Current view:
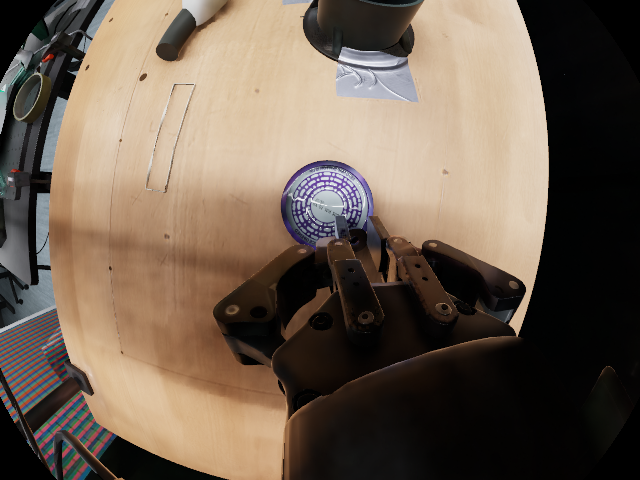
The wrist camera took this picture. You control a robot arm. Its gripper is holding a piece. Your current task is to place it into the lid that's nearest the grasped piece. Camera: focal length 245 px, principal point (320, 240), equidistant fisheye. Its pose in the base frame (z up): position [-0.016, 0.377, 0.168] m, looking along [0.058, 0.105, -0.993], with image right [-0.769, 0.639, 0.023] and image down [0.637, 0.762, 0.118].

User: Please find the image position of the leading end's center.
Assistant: (353, 239)
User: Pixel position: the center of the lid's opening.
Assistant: (327, 206)
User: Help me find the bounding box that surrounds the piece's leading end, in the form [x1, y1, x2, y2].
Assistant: [340, 227, 367, 250]
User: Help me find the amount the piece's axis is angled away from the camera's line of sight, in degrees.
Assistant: 34°
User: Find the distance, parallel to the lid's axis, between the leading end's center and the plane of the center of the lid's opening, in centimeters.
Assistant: Hard to tell from nearly end-on: about 0.2 to 2.1 cm. A look from the side would settle it.
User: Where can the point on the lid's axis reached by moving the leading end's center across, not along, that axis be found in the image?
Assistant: (328, 206)
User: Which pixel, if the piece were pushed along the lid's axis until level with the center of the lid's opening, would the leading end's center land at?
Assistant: (352, 238)
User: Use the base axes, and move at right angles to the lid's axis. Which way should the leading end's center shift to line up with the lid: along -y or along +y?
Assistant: -y
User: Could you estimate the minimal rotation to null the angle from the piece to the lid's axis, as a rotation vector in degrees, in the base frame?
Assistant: [21, -16, 0]
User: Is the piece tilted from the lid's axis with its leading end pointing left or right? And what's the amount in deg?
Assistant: Can't tell exactly from this view: probably between 42° left and 37° right. I'd look again from closer, or from another side.
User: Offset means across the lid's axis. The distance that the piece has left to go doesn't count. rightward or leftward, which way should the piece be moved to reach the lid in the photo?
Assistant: leftward
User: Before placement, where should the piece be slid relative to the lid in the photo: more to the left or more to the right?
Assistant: It should be slid more to the left.
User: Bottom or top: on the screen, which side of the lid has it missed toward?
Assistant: bottom
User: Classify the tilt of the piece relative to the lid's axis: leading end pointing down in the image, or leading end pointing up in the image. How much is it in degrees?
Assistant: Unclear from this view: somewhere between 69° up and 10° down. I'd look again from closer, or from another side.
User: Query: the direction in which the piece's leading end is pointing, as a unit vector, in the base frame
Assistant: [-0.27, -0.35, -0.90]
